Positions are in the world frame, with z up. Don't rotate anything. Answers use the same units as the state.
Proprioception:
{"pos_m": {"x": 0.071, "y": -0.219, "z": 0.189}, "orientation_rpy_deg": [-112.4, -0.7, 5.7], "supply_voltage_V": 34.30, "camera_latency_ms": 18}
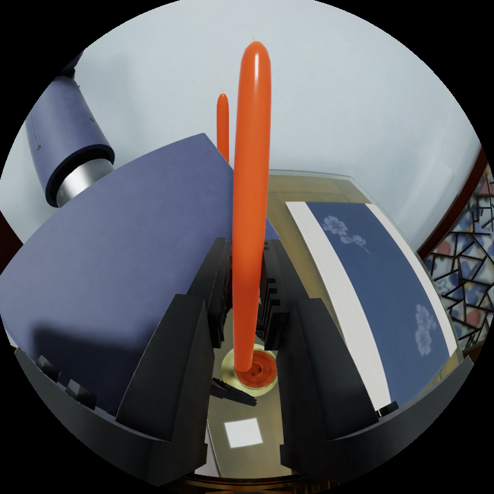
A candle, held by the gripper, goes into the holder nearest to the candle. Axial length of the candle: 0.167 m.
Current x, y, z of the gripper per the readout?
{"x": 0.071, "y": -0.219, "z": 0.189}
